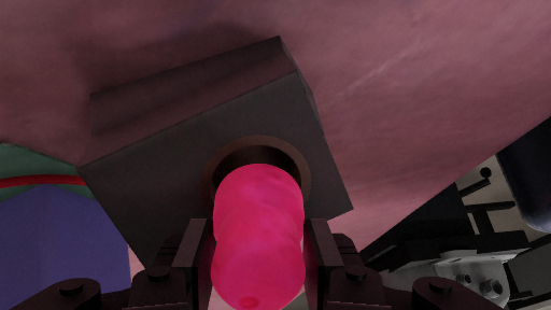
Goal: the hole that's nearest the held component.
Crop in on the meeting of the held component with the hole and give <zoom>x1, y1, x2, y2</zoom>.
<zoom>120, 50, 380, 310</zoom>
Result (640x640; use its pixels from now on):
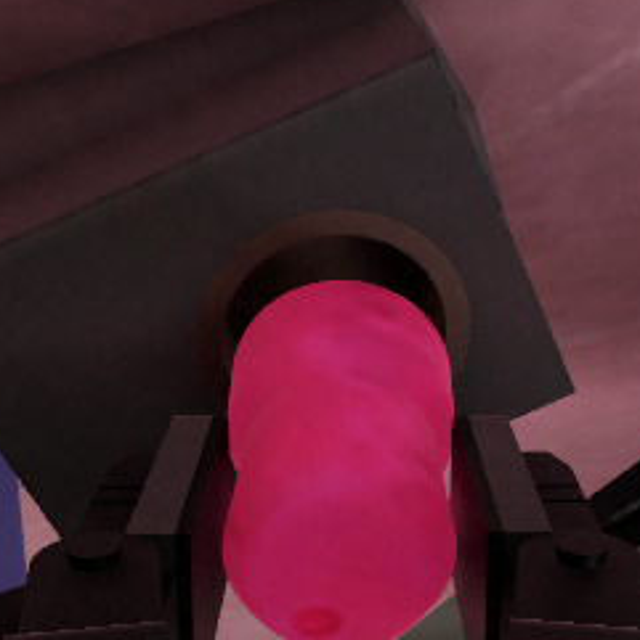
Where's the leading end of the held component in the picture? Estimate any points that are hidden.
[341, 371]
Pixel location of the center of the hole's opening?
[335, 337]
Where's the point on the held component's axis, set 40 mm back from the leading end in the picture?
[339, 532]
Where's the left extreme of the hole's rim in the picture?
[224, 361]
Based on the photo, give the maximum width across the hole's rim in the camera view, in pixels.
226 px
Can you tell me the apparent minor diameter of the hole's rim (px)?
196 px
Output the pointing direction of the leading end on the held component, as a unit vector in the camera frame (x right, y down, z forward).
[-0.03, -0.42, 0.91]
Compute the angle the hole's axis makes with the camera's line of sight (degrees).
29 deg
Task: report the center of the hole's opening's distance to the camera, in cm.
19.3 cm
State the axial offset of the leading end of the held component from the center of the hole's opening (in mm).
7.8 mm
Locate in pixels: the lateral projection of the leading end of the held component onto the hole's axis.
[340, 361]
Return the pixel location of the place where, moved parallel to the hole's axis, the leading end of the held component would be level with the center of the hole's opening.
[336, 347]
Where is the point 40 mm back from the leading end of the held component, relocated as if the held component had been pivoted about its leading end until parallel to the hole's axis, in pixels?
[377, 532]
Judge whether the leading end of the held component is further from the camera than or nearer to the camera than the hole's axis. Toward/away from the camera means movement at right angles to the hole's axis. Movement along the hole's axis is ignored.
further
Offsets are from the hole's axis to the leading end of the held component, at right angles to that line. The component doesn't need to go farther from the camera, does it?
No, it doesn't.
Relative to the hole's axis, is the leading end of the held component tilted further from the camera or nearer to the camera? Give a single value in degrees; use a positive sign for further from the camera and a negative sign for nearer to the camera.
1
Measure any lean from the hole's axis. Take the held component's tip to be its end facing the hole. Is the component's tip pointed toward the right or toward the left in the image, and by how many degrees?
Toward the right, 6°
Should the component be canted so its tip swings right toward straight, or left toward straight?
Left
